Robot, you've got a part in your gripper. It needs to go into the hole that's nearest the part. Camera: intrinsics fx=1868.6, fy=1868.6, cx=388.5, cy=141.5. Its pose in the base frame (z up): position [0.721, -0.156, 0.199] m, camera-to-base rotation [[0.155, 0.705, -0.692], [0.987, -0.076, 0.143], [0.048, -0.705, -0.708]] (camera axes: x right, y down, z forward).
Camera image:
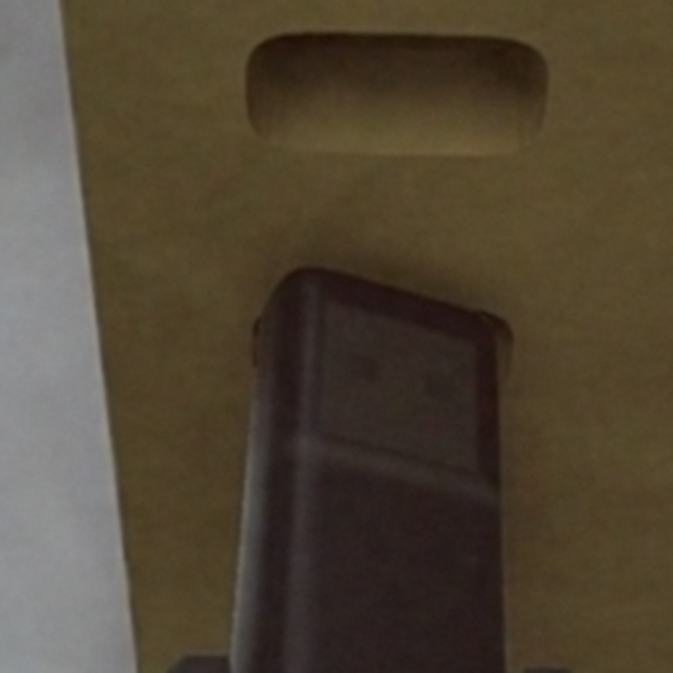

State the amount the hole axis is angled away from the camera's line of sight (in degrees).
52°
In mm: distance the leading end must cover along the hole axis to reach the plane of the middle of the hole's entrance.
1.3 mm
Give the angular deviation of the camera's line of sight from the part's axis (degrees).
51°
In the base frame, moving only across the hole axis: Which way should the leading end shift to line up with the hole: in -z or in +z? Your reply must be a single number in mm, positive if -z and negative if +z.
6.3
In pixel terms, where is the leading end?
(379, 314)
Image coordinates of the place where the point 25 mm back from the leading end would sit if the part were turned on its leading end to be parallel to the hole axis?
(374, 599)
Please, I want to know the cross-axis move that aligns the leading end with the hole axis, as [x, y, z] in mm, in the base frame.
[0.1, 0.5, -6.3]
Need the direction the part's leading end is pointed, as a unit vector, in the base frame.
[-0.99, 0.17, 0.01]
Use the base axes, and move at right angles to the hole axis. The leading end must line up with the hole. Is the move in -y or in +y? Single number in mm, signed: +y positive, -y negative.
0.5
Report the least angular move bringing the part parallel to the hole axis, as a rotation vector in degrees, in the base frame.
[0, -1, 0]
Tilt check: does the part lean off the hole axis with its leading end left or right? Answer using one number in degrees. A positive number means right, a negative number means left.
0
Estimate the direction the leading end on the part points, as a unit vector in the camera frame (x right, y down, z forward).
[0.02, -0.72, 0.70]
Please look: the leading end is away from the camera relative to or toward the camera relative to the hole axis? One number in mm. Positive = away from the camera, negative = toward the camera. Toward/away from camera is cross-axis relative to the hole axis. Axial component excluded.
-6.3
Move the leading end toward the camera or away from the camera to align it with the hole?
away
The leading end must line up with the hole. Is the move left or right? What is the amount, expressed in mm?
right, 0.3 mm
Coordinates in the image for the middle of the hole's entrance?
(382, 352)
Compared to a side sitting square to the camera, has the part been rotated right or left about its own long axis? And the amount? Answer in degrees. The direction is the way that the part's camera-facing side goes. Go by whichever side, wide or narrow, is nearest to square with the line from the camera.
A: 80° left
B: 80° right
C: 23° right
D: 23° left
C
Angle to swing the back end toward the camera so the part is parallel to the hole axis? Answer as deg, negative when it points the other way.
1
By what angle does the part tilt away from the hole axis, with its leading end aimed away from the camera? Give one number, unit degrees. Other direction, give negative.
-1
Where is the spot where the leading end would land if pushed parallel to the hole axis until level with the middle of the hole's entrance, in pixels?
(380, 301)
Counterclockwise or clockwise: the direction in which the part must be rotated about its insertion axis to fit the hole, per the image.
counterclockwise
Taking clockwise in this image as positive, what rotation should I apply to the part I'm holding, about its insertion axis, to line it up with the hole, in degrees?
-22°
